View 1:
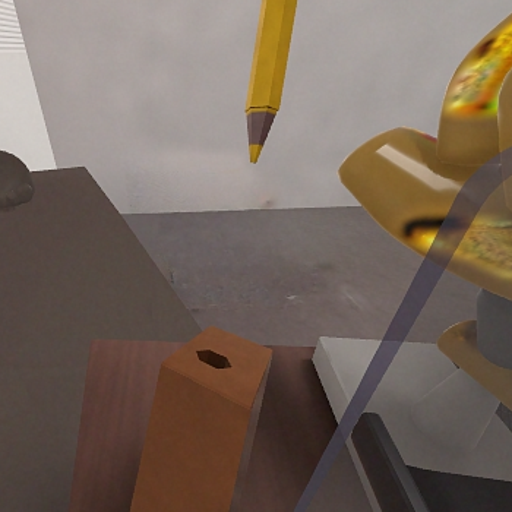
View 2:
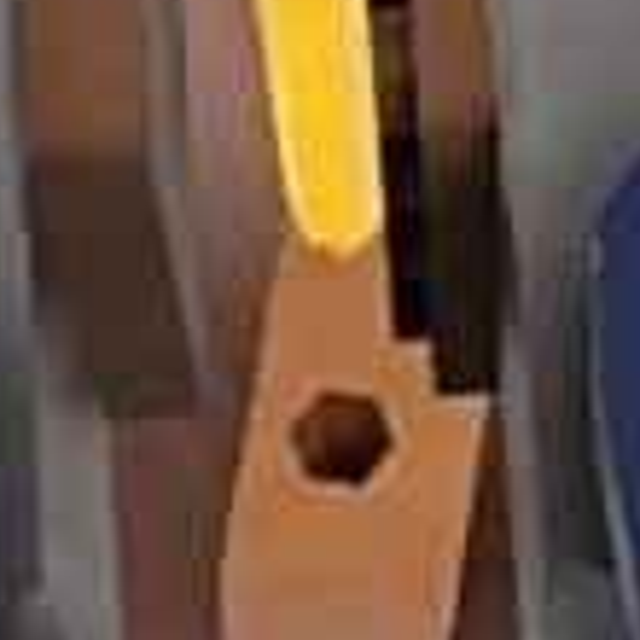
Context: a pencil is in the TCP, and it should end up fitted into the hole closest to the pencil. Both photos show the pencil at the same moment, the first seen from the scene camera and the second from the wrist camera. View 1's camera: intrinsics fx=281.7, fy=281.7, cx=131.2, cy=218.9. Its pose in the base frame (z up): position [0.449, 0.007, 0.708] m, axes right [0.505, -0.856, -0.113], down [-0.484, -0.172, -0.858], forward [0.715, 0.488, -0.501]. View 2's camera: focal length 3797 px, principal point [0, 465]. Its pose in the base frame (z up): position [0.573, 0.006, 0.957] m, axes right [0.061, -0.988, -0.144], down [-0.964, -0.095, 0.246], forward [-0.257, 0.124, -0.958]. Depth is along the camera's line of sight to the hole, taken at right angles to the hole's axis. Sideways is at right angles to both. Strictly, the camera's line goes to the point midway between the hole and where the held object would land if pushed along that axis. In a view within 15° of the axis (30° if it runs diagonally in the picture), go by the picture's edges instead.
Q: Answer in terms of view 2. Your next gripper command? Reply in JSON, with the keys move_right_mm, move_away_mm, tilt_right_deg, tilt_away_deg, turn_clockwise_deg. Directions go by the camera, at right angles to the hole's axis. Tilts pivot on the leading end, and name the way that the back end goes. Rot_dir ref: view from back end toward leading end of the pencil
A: {"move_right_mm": 0.3, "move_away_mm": 3.4, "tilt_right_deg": 3, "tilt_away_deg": 6, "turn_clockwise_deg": 0}
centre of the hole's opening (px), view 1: [213, 358]
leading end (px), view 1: [253, 162]
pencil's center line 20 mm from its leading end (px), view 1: [267, 75]
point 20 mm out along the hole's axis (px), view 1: [230, 281]
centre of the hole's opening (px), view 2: [341, 437]
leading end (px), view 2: [345, 250]
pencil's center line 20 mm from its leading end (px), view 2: [336, 166]
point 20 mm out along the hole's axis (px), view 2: [345, 353]
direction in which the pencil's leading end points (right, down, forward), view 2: [0.12, 0.23, 0.97]
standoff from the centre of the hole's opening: 0.049 m
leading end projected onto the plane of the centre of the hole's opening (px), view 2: [336, 474]
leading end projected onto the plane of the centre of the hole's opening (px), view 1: [209, 363]
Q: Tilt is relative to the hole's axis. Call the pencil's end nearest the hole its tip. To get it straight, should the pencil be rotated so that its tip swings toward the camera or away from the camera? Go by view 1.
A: Toward the camera
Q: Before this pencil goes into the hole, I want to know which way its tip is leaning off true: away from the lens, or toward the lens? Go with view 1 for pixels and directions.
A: Away from the lens
